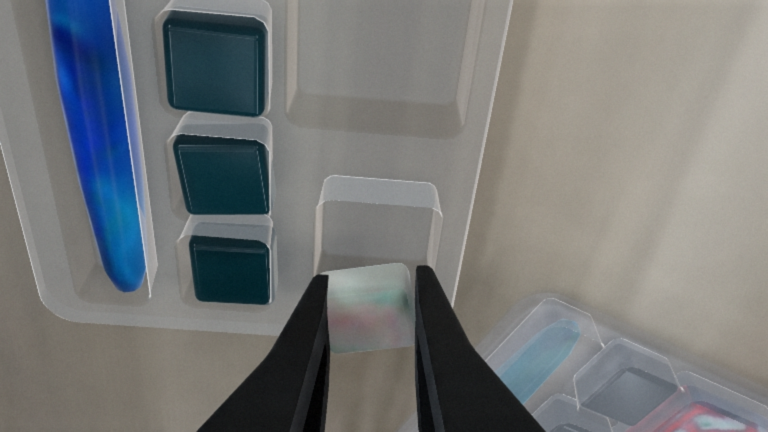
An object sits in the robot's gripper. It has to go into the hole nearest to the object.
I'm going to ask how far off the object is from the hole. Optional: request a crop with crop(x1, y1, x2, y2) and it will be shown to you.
crop(260, 150, 500, 390)
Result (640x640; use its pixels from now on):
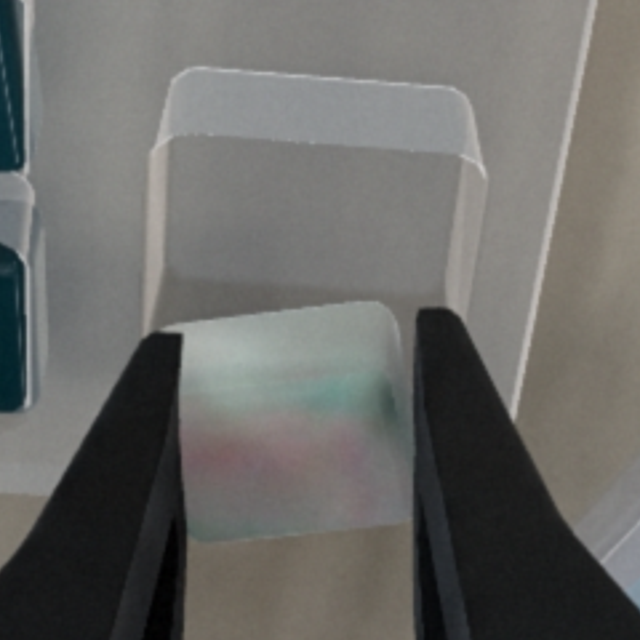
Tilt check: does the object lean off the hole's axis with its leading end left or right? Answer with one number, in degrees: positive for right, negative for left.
-0.3
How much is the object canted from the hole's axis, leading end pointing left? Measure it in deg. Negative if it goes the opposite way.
0.3
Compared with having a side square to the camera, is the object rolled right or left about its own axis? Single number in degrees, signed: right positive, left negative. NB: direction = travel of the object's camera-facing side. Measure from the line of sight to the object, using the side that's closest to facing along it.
-11.7
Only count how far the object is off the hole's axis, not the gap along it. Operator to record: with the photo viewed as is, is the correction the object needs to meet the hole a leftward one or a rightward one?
Rightward
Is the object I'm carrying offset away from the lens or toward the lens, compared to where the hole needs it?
It's offset away from the lens.
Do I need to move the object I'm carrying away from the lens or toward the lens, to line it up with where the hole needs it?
I need to move it toward the lens.
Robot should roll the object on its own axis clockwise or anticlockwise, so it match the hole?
clockwise
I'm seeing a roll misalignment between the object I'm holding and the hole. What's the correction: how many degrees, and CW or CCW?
14.8° CW
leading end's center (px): (288, 383)
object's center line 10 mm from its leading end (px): (285, 468)
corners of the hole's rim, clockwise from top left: (149, 133), (494, 160), (454, 393), (139, 370)
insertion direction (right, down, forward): [0.01, -0.61, 0.79]
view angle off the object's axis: 43.4°
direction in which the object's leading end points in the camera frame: [0.01, -0.61, 0.79]
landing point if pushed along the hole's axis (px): (291, 300)
